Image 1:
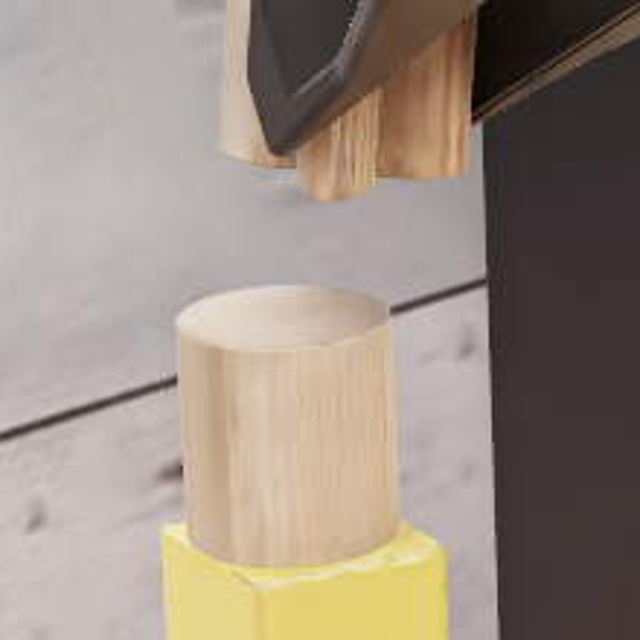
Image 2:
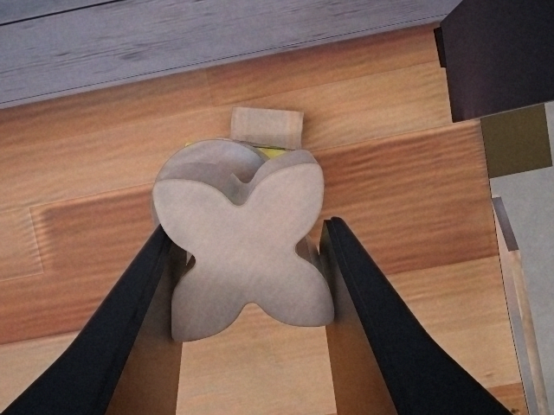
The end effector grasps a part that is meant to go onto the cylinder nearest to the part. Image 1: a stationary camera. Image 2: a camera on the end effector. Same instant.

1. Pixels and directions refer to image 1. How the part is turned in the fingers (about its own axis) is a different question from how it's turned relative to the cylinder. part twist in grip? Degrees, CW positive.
-5°
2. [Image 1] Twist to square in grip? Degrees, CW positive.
+5°
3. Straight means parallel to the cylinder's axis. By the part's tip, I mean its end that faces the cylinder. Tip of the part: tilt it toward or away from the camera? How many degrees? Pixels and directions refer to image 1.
Toward, 3°
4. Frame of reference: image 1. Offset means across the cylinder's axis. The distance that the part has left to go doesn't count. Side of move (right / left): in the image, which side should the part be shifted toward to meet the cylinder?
Left
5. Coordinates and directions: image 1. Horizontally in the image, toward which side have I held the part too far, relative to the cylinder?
The right.
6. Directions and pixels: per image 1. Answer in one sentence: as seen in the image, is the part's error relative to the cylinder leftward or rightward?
Its error is rightward.
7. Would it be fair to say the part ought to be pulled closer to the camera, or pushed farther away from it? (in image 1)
pulled
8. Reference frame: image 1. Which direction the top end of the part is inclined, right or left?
It is inclined to the right.
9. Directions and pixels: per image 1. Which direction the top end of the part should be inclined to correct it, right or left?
It should be inclined to the left.
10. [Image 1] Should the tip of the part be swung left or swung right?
It should be swung right.
